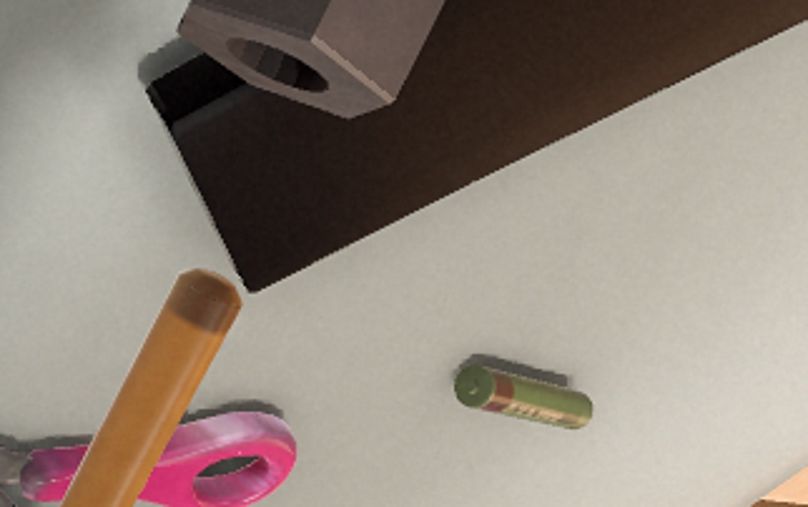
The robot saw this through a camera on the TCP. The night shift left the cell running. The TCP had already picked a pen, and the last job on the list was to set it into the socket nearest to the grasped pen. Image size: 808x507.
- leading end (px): x=216, y=278
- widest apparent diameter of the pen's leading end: 73 px
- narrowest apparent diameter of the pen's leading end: 17 px
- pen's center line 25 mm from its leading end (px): x=115, y=468
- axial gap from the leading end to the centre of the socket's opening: 22.0 mm
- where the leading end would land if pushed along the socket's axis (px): x=311, y=87
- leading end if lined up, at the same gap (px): x=180, y=260
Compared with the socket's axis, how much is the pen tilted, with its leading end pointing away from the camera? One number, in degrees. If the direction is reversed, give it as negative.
-15
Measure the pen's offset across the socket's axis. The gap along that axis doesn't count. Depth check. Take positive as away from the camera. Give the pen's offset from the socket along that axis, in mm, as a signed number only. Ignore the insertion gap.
+2.0
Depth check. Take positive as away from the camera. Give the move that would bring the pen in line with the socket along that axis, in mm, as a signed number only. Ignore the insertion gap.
-2.0
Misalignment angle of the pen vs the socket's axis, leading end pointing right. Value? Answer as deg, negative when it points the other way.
1
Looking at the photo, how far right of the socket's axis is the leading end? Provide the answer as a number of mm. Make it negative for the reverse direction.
4.1
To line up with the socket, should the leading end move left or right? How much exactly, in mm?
left, 4.1 mm
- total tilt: 15°
